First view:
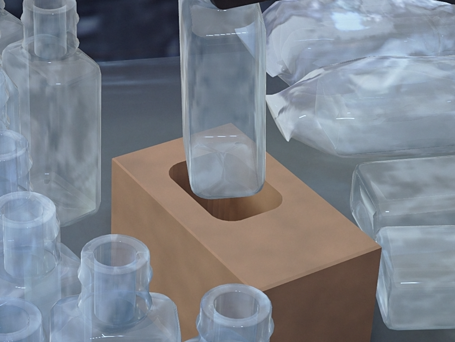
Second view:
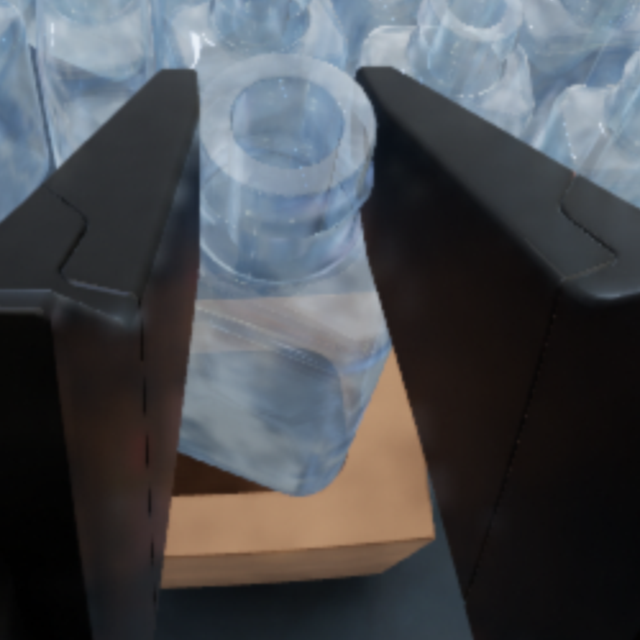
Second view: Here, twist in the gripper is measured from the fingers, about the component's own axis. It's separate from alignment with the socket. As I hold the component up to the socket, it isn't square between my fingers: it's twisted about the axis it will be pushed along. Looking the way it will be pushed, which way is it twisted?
Clockwise
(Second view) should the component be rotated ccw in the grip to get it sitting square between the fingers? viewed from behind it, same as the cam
yes
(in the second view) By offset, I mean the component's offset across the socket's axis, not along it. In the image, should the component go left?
Yes
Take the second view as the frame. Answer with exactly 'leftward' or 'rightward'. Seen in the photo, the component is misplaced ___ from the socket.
rightward
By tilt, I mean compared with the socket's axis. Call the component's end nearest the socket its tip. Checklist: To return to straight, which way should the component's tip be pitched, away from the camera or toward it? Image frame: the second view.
The tip should be pitched 4° away from the camera.
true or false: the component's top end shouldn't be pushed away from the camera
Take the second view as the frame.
true
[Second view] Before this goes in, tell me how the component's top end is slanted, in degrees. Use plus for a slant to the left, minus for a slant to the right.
+2°
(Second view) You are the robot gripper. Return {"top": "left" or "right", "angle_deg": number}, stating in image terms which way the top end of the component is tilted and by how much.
{"top": "left", "angle_deg": 2}
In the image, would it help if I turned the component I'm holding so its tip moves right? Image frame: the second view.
No
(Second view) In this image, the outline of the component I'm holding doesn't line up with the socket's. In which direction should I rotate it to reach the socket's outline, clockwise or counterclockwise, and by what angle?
Counterclockwise, 27°.
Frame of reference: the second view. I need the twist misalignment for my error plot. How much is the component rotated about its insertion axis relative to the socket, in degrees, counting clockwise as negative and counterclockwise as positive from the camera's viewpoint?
-27°
